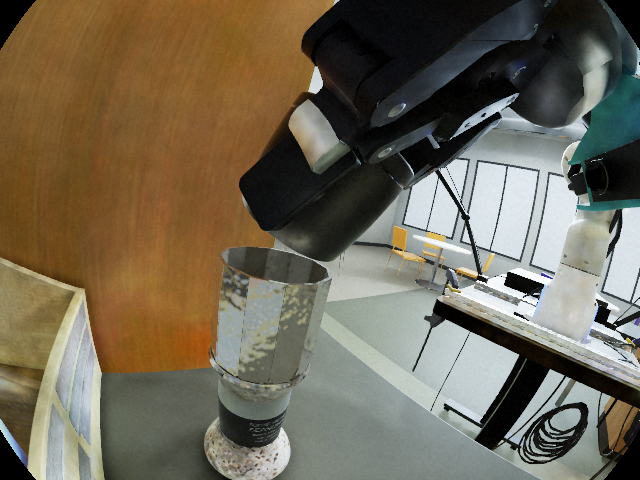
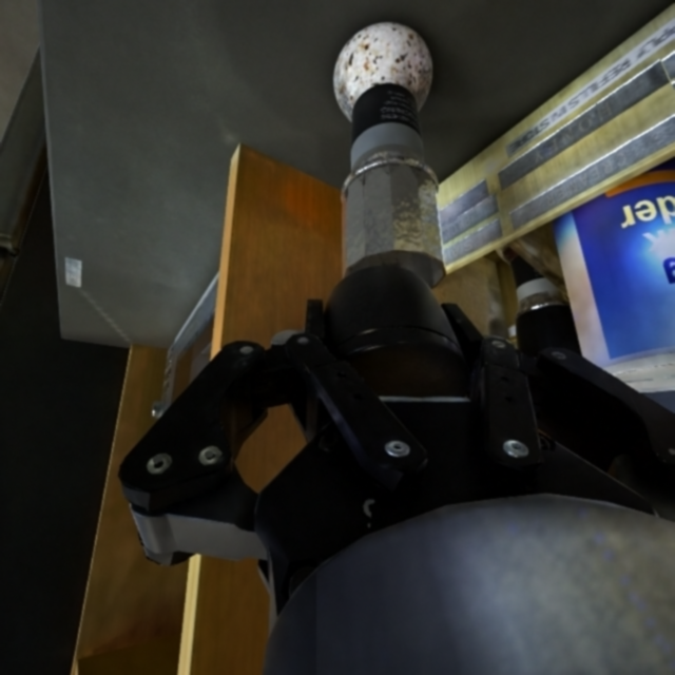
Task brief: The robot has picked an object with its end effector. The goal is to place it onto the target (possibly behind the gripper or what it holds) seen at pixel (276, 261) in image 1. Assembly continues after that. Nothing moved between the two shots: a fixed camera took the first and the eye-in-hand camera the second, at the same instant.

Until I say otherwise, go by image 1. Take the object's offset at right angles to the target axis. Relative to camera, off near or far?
Far
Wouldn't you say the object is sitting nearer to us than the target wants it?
No
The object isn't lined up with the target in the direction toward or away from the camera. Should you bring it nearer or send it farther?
Nearer
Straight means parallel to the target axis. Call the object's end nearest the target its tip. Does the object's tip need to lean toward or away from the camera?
It needs to lean toward the camera.
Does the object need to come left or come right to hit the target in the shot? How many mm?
Left, 3 mm
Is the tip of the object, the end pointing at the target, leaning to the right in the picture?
No
